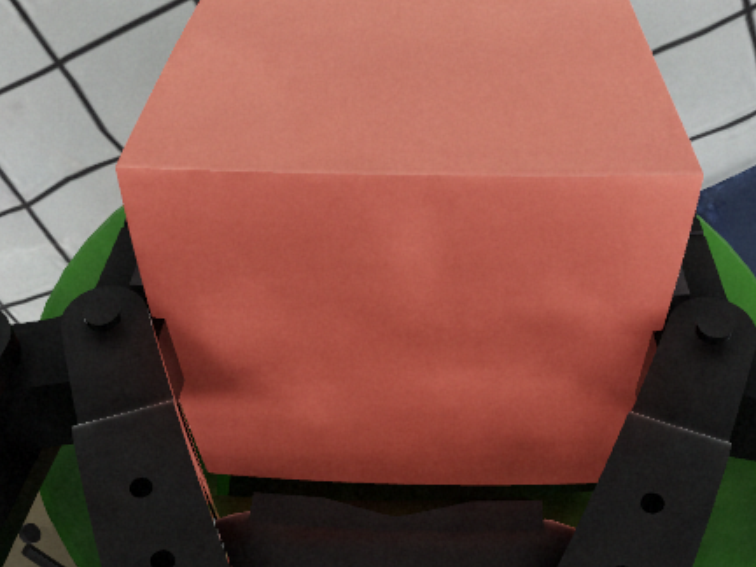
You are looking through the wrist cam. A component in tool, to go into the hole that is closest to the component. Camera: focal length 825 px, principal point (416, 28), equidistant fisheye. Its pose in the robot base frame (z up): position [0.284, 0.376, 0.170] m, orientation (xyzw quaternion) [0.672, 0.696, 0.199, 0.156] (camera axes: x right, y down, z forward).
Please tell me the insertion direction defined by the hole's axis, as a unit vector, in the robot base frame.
[1.00, 0.00, 0.00]
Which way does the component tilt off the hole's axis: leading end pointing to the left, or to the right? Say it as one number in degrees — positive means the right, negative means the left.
3
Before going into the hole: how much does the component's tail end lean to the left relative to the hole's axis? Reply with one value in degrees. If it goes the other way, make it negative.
3
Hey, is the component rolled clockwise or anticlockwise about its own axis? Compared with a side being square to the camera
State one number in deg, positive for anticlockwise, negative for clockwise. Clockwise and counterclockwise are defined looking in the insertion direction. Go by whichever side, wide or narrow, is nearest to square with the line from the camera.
-3
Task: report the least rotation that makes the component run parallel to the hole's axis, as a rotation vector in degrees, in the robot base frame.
[0, 1, -3]
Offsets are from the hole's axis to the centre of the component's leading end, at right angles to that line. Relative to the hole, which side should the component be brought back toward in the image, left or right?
Right
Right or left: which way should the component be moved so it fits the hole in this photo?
right
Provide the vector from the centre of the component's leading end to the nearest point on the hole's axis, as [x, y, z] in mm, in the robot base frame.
[0.0, 1.4, -0.8]
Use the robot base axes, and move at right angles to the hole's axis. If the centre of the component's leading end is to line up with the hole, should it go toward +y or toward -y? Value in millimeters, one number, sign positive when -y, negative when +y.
-1.4
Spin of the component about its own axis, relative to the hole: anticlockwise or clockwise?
clockwise
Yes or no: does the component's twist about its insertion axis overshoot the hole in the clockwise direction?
Yes
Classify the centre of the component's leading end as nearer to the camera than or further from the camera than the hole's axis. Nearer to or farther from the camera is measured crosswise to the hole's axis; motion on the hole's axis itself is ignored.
nearer
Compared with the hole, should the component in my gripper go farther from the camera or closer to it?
It should go farther from the camera.
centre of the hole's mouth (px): (420, 338)
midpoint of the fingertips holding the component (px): (414, 189)
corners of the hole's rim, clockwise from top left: (255, 212), (565, 214), (638, 486), (215, 495)
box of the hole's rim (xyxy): [215, 212, 638, 495]
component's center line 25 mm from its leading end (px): (412, 244)
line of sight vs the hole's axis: 40°
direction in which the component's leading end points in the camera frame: [0.01, 0.88, 0.48]
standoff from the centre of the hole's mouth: 2.1 mm
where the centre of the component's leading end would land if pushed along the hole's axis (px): (413, 341)
